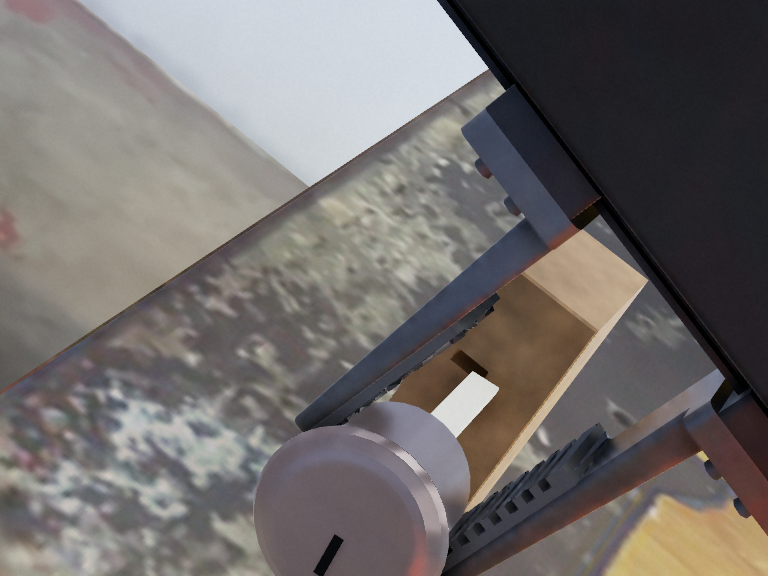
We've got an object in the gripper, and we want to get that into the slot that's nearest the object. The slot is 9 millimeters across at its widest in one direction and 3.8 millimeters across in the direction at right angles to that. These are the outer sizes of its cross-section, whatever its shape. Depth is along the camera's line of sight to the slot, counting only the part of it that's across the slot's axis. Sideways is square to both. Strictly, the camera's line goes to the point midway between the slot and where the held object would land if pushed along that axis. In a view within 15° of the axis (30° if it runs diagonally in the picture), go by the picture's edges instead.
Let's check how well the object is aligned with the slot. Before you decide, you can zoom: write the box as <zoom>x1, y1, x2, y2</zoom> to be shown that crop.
<zoom>400, 330, 540, 470</zoom>
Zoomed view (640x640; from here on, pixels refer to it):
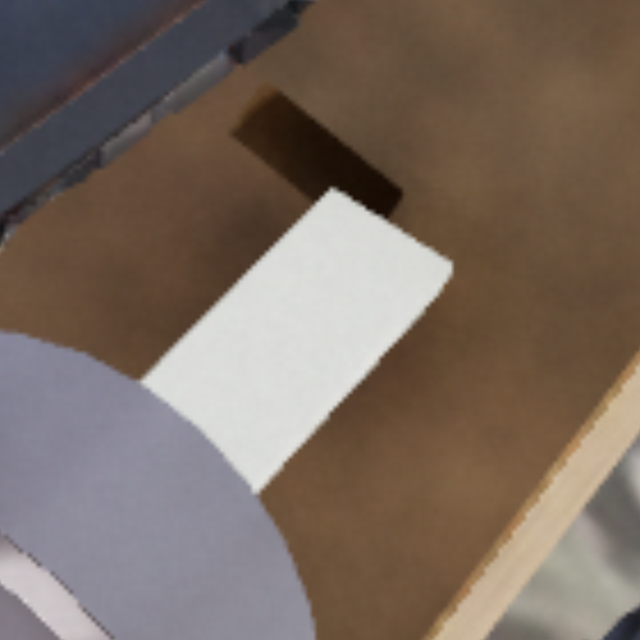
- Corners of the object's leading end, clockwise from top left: (332, 185), (456, 264), (437, 296), (313, 217)
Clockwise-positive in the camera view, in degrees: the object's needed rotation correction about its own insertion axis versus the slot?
5.6°
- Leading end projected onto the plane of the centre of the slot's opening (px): (408, 218)
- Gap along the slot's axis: 3.1 mm
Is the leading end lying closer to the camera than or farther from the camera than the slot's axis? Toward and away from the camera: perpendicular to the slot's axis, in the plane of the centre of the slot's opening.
Closer
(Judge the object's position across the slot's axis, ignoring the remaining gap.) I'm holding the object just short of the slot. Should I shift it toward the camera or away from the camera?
I should shift it away from the camera.
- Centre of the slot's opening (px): (316, 162)
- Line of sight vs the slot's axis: 31.6 degrees
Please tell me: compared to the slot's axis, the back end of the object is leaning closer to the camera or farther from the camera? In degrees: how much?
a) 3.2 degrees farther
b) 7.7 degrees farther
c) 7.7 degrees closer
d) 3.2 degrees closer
c
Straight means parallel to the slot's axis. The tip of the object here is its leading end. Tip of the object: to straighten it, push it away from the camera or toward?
Toward
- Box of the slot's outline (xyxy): [226, 79, 406, 246]
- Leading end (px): (384, 240)
